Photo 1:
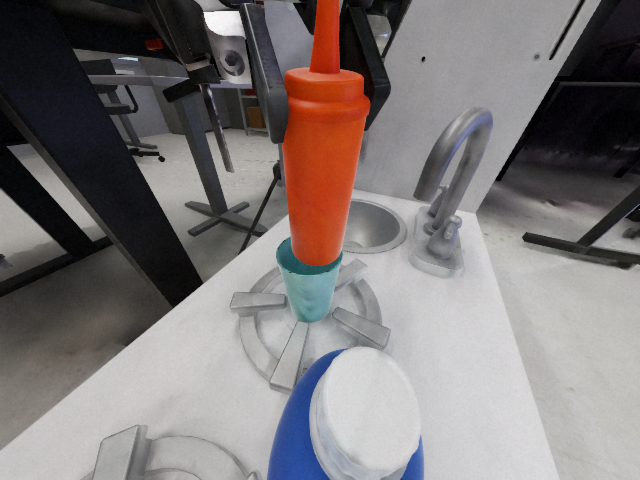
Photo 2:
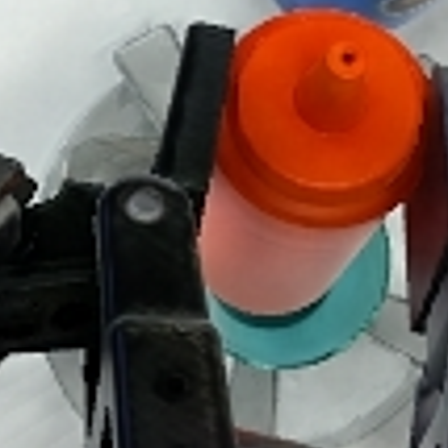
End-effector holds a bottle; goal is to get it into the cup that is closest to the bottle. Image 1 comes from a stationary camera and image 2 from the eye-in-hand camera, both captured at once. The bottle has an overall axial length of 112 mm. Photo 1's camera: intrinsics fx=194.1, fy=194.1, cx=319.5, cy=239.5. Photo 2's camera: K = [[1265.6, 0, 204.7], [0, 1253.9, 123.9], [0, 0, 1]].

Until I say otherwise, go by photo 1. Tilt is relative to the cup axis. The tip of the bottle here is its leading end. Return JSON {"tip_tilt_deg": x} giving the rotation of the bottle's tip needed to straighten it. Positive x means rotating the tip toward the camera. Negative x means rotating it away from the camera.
{"tip_tilt_deg": 10}
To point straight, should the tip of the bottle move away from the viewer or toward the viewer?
toward
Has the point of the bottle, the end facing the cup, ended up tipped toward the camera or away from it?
Away from it
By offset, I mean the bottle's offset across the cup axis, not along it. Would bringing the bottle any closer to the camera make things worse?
Yes
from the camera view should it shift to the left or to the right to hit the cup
to the left
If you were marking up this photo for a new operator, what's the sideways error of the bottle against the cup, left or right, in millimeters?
Right, 5.1 mm
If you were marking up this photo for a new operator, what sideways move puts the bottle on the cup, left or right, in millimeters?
Left, 5.1 mm
